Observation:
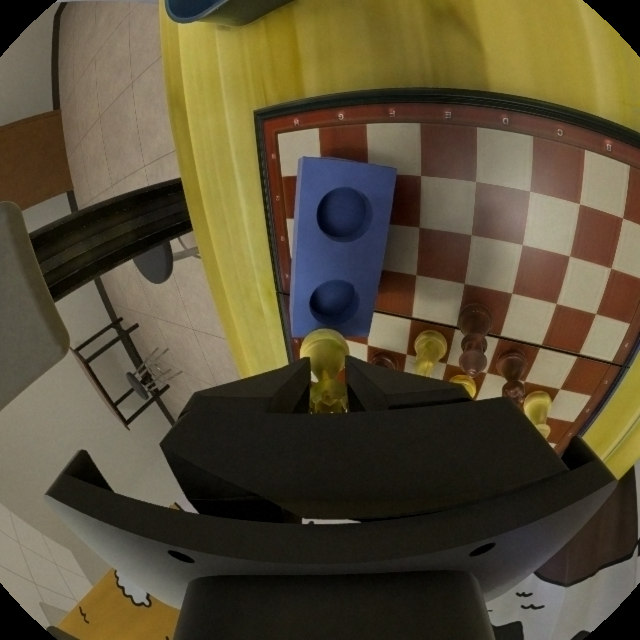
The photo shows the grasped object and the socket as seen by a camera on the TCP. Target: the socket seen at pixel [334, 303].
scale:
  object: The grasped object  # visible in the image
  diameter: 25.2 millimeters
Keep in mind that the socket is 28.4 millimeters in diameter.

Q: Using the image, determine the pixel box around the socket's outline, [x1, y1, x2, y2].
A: [309, 279, 359, 325]
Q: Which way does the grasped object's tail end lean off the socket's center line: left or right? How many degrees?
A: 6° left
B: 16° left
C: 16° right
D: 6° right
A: A
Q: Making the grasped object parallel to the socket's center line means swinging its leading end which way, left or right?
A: Left
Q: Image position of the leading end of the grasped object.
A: (324, 346)
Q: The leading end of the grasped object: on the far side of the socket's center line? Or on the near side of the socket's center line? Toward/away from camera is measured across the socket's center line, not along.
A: Far side
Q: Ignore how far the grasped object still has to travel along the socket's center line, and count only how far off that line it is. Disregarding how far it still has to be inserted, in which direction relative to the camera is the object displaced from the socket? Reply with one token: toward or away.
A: away
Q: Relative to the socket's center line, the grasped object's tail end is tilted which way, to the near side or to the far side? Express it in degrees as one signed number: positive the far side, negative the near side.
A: 1
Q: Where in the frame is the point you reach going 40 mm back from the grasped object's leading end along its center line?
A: (329, 404)
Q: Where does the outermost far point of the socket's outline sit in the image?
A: (341, 324)
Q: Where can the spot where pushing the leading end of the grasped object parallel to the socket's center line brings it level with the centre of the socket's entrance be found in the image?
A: (319, 329)
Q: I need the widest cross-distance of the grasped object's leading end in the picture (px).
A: 44 px
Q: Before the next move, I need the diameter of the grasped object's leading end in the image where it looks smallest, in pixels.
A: 35 px
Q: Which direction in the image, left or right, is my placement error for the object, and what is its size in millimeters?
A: Left, 12.7 mm
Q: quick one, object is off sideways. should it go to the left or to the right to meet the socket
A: to the right
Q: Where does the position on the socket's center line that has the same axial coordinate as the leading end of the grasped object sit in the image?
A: (341, 318)
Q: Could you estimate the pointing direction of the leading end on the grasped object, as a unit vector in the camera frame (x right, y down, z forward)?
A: [-0.04, -0.54, 0.84]
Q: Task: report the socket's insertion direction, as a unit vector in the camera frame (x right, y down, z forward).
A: [-0.14, -0.50, 0.86]
